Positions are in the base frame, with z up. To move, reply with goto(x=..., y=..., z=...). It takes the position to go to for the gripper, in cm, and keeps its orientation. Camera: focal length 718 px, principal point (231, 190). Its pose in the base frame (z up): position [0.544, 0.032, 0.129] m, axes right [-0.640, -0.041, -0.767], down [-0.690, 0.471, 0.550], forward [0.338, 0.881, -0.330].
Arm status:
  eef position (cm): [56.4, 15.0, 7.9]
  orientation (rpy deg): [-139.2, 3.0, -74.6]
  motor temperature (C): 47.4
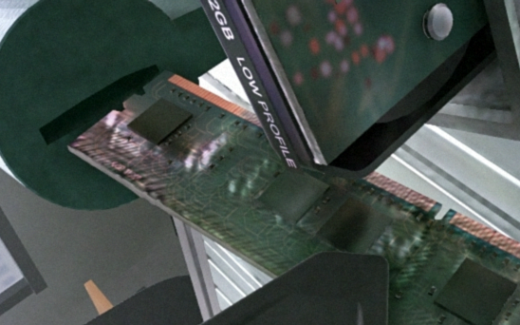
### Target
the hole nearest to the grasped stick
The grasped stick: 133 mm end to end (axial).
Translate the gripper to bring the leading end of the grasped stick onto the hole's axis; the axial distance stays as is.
goto(x=56.4, y=15.0, z=7.9)
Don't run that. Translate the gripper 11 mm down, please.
goto(x=56.4, y=15.0, z=6.8)
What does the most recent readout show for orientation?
[-139.2, 3.0, -74.6]
